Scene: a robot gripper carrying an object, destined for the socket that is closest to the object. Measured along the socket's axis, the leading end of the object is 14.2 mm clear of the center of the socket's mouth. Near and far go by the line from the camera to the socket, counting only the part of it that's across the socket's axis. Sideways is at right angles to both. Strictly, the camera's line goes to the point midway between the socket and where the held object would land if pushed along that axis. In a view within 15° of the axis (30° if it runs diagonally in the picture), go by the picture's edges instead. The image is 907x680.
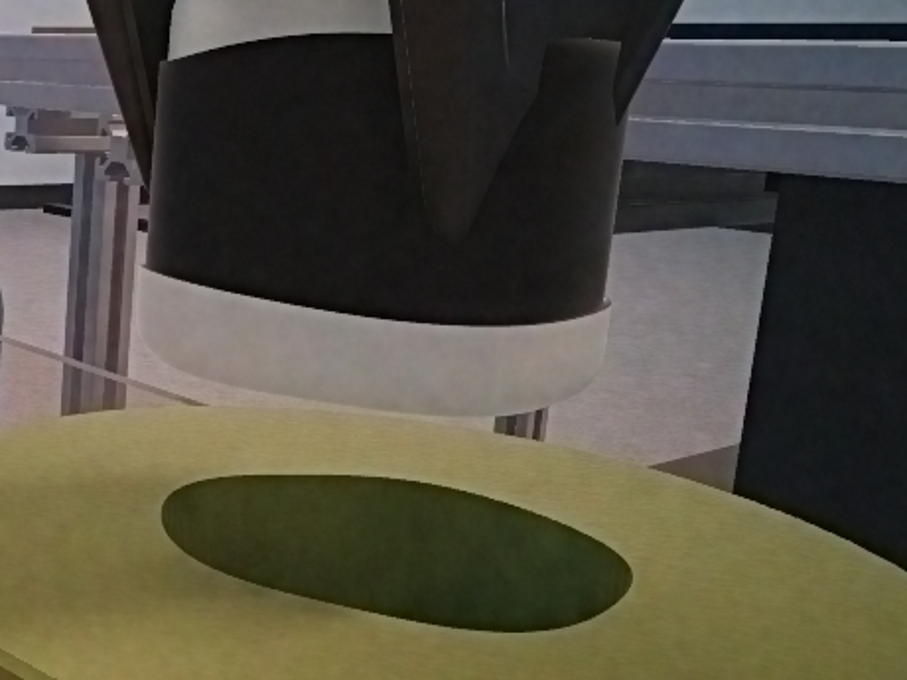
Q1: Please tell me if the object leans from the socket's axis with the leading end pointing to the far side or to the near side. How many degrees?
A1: far side, 0.3 degrees

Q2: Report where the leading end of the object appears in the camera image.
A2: [354, 366]

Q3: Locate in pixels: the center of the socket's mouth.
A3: [384, 536]

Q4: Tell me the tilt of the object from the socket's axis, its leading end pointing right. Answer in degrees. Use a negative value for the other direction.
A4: 0.0

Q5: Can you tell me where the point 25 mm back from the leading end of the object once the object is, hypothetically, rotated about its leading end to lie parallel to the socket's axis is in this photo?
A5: [385, 51]

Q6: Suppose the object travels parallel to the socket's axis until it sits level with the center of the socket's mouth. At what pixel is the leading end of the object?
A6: [338, 533]

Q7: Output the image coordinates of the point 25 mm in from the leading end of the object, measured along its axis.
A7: [385, 51]
